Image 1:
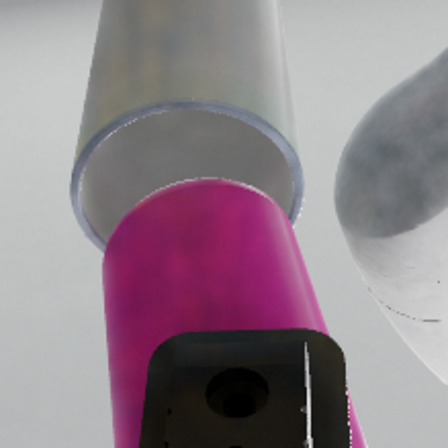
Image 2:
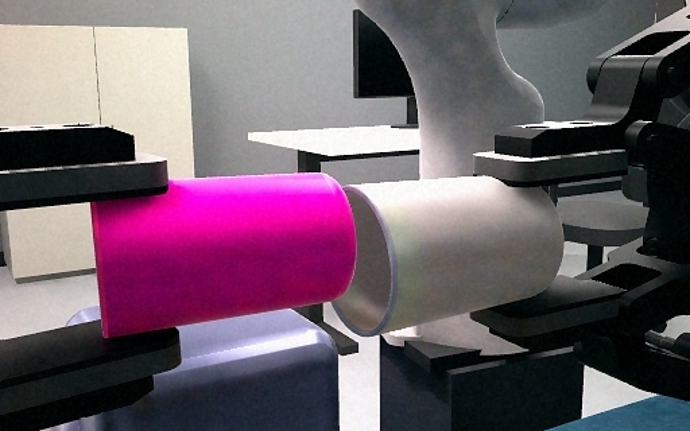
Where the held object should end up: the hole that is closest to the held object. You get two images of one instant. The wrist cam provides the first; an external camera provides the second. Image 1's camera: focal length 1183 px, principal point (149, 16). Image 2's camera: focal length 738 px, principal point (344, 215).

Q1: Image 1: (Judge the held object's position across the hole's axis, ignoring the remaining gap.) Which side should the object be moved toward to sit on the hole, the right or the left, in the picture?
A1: left

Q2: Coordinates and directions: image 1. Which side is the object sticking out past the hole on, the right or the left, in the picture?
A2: right

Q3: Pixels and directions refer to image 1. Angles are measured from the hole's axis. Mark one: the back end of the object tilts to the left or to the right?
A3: right

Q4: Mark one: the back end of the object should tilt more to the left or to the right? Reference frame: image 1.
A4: left

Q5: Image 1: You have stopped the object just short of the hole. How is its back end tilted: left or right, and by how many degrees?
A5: Right, 9°

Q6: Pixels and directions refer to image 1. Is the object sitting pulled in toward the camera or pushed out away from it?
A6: Pushed out away from the camera, 7 mm.
